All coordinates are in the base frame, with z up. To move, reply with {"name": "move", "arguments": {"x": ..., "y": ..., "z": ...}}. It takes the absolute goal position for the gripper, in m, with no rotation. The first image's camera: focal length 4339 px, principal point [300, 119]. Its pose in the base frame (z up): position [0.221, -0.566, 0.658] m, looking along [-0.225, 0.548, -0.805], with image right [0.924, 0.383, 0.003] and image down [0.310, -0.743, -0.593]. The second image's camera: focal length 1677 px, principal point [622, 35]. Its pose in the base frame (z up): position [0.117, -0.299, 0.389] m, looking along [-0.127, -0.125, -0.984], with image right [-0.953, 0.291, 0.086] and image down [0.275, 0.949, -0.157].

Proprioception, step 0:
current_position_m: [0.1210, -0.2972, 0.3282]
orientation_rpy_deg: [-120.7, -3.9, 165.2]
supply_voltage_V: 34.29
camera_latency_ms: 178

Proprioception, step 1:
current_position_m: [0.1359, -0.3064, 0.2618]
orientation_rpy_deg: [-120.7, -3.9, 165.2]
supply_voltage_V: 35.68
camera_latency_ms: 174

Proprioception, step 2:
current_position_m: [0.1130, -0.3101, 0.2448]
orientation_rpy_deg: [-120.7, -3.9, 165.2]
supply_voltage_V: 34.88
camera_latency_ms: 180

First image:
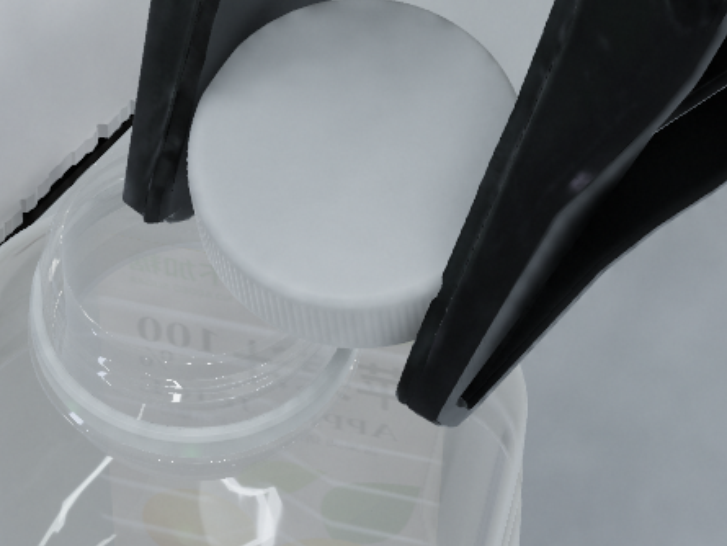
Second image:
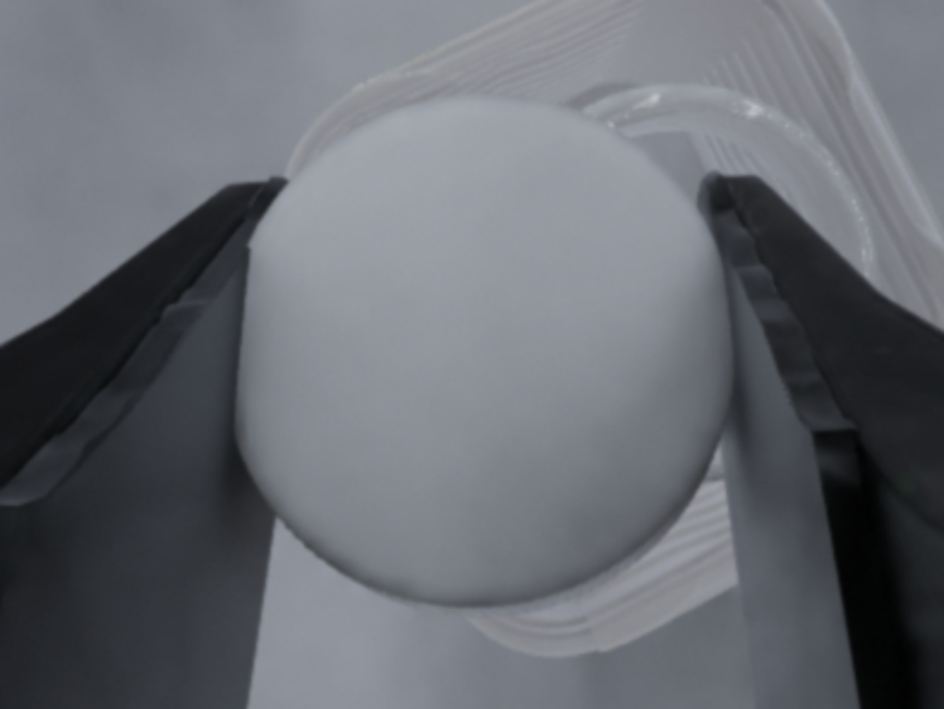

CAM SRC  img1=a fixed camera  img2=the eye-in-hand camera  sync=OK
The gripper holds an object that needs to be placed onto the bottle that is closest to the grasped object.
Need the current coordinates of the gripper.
[0.1130, -0.3101, 0.2448]

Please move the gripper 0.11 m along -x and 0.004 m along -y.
{"name": "move", "arguments": {"x": 0.0030, "y": -0.3141, "z": 0.2448}}

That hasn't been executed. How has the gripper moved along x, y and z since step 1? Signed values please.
[-0.0229, -0.0037, -0.0170]

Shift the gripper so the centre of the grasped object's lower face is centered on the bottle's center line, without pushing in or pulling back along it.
{"name": "move", "arguments": {"x": 0.0917, "y": -0.3111, "z": 0.2448}}

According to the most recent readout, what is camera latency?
180 ms
